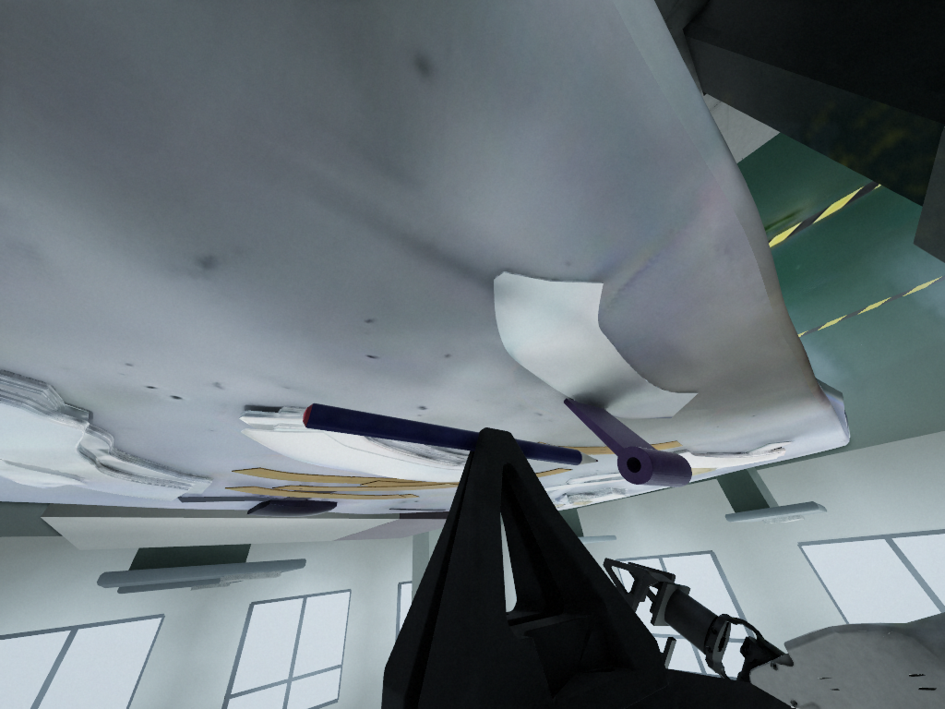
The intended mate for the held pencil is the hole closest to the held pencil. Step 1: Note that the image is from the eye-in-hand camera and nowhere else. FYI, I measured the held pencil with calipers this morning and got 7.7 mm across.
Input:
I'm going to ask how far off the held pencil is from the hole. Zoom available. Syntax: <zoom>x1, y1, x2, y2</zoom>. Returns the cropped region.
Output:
<zoom>550, 390, 700, 540</zoom>
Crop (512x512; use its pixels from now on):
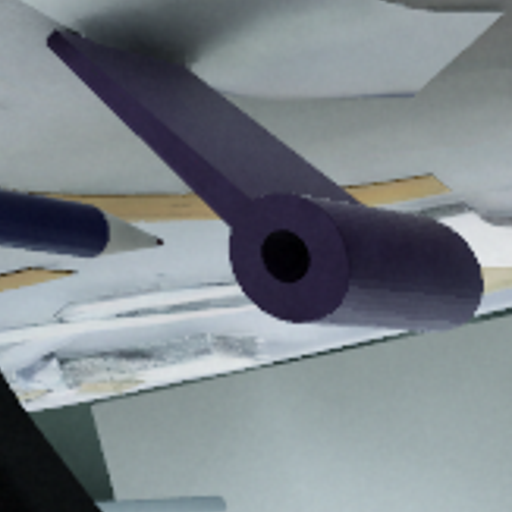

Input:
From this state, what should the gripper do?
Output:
Move the held pencil 2.3 mm away from the viewer. Then guide it straight in.

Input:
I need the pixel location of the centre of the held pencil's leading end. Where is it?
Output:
(163, 242)

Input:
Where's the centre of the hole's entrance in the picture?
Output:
(285, 256)

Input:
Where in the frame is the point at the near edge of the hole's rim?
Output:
(310, 259)

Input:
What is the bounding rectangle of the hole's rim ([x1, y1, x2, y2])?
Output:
[261, 229, 309, 283]

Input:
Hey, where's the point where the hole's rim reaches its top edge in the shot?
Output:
(283, 229)

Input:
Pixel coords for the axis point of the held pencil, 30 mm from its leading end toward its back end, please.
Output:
(29, 221)

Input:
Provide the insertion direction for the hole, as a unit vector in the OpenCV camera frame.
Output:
[0.84, 0.25, 0.48]

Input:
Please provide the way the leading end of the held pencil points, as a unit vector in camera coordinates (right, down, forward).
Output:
[0.84, 0.27, 0.48]

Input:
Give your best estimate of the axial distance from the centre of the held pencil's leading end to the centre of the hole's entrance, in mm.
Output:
36.5 mm

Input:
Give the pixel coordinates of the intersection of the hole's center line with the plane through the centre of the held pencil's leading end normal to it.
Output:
(150, 240)

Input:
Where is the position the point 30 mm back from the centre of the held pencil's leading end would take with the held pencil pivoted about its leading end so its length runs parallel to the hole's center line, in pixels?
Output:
(28, 227)

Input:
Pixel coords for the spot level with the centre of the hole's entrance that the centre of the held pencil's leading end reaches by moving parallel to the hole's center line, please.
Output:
(297, 258)

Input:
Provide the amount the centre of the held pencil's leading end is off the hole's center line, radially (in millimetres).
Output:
2.3 mm
